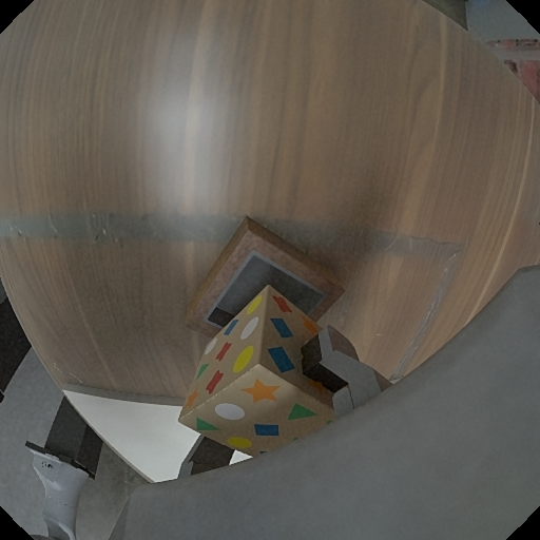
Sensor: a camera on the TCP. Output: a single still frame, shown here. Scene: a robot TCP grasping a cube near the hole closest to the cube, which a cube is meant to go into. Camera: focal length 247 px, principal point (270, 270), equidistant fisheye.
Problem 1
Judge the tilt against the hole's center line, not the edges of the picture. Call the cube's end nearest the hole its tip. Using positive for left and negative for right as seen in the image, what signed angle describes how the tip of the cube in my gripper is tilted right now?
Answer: -9°
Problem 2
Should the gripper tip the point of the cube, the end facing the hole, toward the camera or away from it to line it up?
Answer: Toward the camera
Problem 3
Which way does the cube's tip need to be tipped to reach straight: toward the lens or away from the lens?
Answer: Toward the lens, by 7°.
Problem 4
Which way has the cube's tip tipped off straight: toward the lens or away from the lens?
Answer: Away from the lens, by 7°.
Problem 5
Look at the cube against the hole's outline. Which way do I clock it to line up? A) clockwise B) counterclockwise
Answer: B
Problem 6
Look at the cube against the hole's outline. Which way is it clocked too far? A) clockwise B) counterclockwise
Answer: A
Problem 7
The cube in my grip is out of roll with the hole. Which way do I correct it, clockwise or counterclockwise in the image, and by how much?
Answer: Counterclockwise, by 6°.
